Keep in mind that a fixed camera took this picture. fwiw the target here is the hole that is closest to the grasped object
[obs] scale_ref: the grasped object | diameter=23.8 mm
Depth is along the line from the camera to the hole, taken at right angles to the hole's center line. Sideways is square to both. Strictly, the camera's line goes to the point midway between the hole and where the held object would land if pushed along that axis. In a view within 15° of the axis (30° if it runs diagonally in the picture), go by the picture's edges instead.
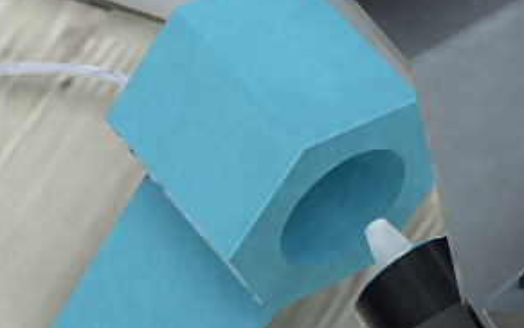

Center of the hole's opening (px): (343, 208)
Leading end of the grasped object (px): (374, 226)
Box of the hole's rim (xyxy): [280, 148, 404, 267]
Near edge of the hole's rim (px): (317, 180)
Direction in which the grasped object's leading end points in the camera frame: [-0.51, -0.74, 0.44]
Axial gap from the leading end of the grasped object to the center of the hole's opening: 8 mm
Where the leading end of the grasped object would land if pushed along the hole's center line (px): (347, 196)
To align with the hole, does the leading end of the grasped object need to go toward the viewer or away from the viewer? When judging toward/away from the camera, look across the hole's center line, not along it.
Away
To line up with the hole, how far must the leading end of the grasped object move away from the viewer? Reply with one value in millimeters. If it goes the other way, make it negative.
+2
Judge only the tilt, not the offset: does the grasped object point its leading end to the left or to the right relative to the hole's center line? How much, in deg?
Right, 7°
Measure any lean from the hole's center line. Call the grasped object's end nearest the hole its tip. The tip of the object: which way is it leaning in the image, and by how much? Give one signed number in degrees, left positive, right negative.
-7°
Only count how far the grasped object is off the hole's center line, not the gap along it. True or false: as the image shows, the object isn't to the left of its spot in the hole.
True
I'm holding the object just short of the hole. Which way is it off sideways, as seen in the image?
Right.
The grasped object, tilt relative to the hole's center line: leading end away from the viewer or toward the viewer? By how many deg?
Toward, 6°
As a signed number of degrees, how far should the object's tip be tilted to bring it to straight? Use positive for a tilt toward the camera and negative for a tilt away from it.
-6°
